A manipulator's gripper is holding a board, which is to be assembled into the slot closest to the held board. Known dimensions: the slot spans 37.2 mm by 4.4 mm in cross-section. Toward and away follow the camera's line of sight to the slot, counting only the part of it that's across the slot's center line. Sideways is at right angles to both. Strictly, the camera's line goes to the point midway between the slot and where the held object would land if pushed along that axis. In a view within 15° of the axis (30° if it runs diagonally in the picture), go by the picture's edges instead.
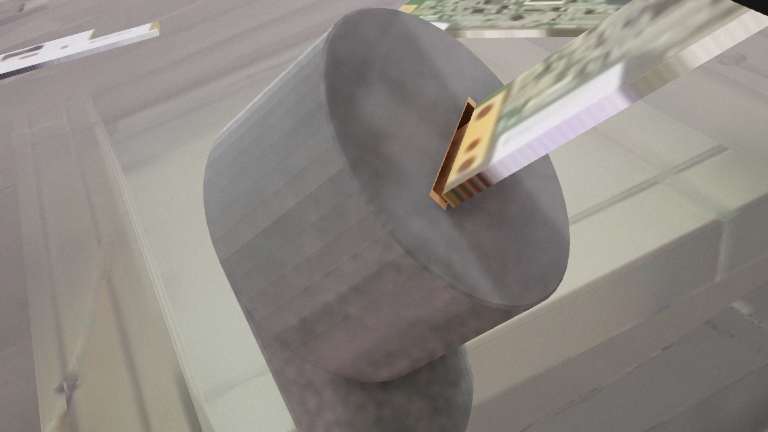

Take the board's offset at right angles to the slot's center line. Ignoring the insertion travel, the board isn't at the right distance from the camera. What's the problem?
It's too close to the camera.

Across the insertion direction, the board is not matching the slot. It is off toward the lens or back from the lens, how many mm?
Toward the lens, 0.9 mm.

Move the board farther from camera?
Yes

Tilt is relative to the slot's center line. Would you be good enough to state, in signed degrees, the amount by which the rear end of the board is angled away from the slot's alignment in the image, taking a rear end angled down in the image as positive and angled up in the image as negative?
+2.9°

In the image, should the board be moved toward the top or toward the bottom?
Top

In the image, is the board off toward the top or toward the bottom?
Bottom
